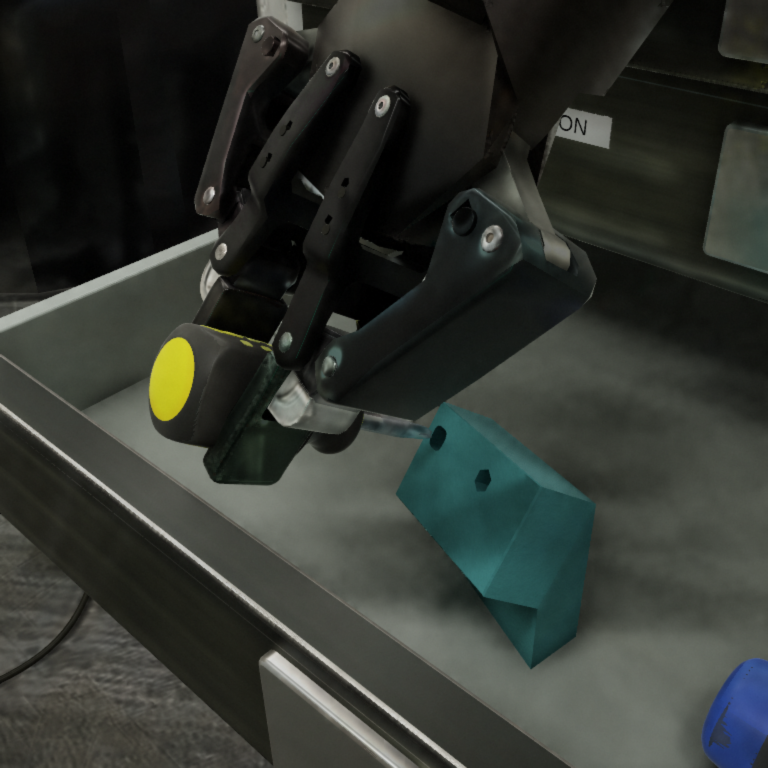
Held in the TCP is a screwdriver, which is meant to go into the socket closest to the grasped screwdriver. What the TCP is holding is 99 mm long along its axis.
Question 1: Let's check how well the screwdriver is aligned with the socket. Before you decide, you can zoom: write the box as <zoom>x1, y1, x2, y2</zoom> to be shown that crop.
<zoom>330, 360, 450, 480</zoom>
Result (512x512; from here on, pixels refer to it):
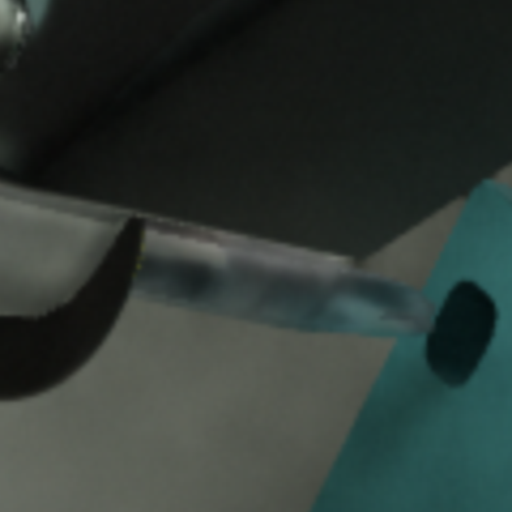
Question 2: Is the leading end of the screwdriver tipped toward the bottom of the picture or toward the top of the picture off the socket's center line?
Up
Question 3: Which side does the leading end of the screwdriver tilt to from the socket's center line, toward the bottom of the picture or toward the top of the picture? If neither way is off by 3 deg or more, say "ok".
Up
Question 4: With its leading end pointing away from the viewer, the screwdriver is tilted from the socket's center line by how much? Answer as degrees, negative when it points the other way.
11
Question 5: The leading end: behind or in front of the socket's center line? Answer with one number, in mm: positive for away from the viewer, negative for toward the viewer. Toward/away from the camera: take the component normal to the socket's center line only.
1
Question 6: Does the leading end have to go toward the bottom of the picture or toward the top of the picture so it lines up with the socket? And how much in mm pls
0 mm
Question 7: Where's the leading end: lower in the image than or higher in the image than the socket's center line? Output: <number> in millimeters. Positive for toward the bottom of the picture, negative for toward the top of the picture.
0
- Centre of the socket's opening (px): [460, 333]
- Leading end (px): [425, 317]
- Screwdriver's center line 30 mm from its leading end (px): [139, 254]
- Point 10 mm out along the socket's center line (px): [358, 299]
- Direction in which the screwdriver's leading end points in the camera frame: [0.72, 0.19, 0.67]
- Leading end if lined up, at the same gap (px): [429, 322]
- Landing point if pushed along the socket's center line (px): [456, 328]
